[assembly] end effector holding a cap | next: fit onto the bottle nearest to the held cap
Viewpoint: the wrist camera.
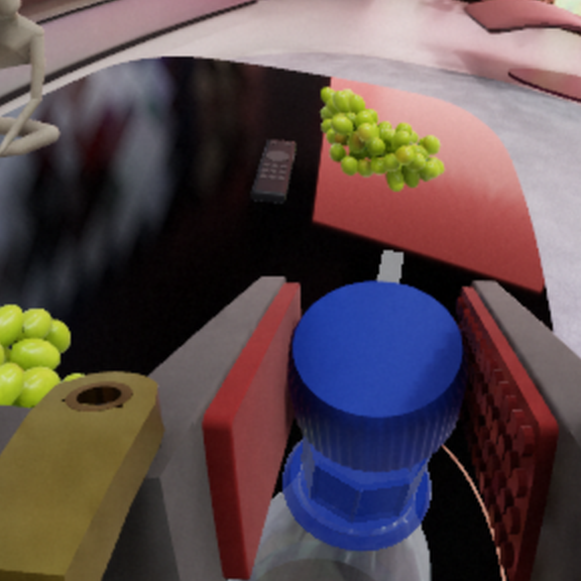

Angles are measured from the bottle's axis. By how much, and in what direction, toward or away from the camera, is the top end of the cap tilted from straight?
11° toward the camera
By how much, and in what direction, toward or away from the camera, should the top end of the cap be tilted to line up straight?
11° away from the camera
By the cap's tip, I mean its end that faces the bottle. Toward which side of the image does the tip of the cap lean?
Right
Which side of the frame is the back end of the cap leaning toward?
Left
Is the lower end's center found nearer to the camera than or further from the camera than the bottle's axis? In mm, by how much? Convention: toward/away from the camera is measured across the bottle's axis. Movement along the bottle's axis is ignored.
further, 2 mm
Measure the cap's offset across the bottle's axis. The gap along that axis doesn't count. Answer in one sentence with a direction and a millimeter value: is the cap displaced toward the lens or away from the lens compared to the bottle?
It is displaced 2 mm away from the lens.
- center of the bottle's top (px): (369, 437)
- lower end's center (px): (376, 396)
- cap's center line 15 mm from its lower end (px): (377, 346)
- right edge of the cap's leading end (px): (459, 411)
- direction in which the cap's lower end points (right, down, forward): [-0.01, 0.65, 0.76]
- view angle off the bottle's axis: 38°
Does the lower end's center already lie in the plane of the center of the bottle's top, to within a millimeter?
no
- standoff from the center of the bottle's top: 10 mm
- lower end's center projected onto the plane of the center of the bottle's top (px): (368, 429)
